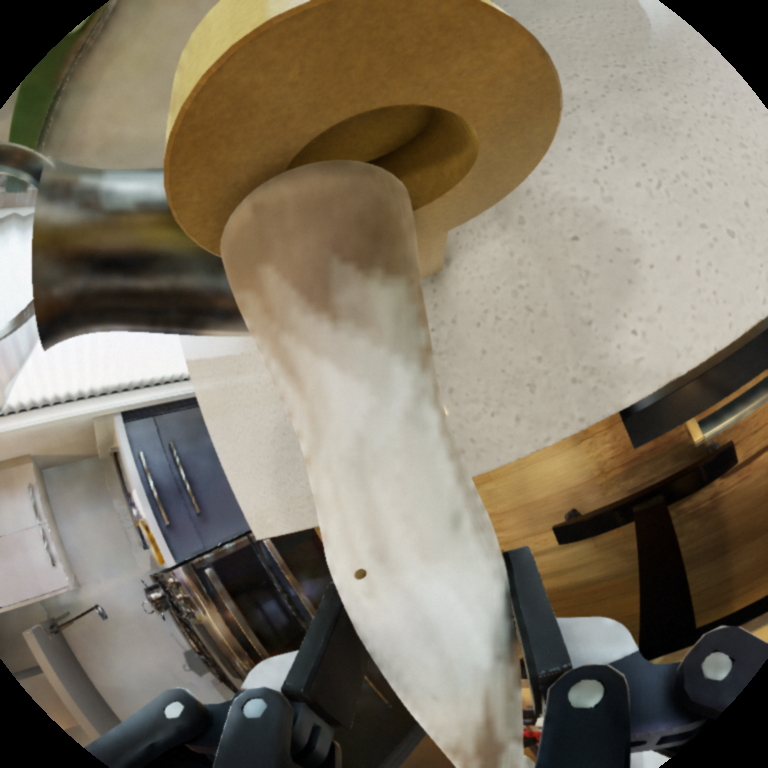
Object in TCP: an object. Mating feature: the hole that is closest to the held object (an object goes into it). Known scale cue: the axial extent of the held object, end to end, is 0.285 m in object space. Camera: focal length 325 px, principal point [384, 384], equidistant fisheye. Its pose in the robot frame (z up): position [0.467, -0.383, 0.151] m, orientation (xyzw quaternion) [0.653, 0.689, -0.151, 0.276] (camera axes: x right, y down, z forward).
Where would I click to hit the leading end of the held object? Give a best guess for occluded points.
[308, 211]
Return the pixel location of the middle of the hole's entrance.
[380, 178]
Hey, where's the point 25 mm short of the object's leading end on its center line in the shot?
[335, 302]
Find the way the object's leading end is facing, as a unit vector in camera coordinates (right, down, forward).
[-0.30, -0.95, 0.00]
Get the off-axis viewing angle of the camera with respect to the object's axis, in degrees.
57
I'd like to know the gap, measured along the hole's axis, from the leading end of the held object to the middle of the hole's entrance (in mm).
2
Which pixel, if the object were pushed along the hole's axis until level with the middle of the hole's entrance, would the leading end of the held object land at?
[306, 206]
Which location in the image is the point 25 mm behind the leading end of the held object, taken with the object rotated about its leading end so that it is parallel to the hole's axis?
[333, 301]
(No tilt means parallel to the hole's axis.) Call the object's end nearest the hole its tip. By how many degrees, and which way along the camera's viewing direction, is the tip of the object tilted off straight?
2° toward the camera
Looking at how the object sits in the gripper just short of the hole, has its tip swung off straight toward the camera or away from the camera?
Its tip has swung 2° toward the camera.
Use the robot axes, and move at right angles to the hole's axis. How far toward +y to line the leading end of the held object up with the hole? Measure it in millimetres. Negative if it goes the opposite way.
16
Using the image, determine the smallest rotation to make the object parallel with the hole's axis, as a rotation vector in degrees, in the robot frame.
[1, -2, 1]
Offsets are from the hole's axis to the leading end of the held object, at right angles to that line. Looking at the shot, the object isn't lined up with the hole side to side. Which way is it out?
Left
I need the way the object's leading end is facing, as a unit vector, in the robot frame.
[-0.94, -0.35, 0.03]
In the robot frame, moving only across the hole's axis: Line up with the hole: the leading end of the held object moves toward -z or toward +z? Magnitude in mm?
9 mm -z
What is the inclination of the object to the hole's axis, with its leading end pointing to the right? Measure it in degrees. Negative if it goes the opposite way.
0
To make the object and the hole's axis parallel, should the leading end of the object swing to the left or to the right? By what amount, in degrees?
0°
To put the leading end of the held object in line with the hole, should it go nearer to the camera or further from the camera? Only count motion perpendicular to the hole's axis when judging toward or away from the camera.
Nearer
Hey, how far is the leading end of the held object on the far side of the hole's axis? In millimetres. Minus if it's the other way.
2
